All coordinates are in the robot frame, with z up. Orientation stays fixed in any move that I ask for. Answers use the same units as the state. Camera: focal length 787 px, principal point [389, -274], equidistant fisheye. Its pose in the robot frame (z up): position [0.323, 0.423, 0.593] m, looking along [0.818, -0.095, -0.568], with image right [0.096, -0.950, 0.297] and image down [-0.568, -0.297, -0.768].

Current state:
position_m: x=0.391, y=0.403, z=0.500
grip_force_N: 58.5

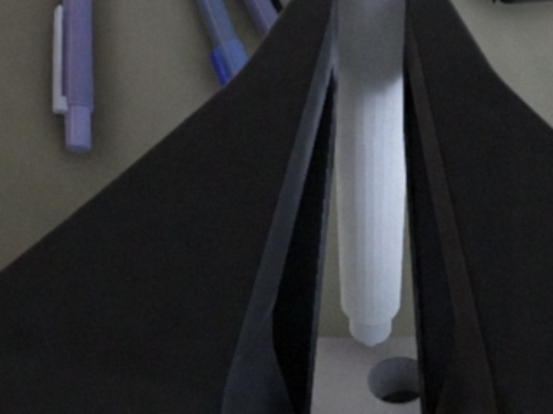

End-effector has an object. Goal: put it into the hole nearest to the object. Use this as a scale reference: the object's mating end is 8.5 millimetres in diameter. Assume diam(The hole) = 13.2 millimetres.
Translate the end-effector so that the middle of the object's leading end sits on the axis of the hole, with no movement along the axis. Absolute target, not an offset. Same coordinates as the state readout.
x=0.383, y=0.398, z=0.506
